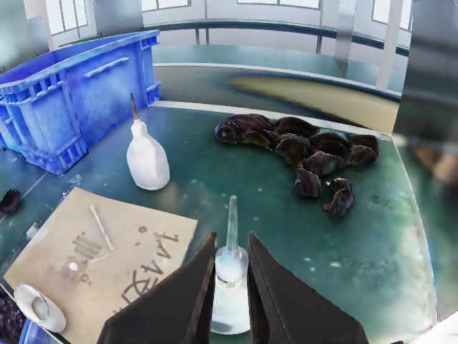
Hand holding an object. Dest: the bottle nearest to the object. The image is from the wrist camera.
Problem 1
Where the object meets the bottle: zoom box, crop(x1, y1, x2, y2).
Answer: crop(170, 210, 280, 320)
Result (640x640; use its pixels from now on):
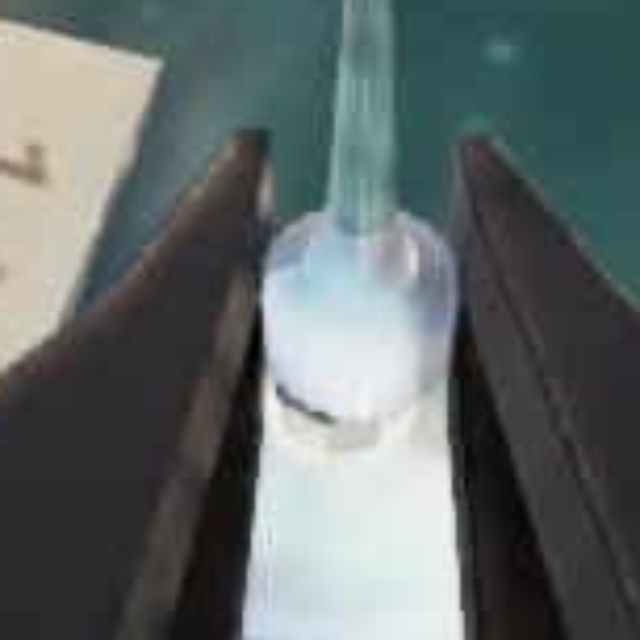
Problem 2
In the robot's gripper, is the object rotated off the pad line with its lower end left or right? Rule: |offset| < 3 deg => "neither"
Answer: neither
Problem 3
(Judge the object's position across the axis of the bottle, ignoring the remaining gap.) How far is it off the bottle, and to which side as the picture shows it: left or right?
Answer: 1.9 mm to the right
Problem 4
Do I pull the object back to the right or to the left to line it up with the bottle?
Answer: left
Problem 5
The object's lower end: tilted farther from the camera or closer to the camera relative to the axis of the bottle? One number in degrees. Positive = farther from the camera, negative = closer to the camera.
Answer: -6
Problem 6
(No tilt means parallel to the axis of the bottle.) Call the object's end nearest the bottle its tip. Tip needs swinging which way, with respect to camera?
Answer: Away from the camera.
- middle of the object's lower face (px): (358, 342)
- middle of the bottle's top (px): (336, 361)
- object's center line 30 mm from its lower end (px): (364, 108)
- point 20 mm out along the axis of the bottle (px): (332, 247)
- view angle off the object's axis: 33 deg
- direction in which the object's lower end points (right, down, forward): [-0.01, 0.83, 0.55]
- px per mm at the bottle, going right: 11.6
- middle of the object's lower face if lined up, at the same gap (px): (336, 346)
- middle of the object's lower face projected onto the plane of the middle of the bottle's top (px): (358, 357)
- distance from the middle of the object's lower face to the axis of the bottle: 1.9 mm
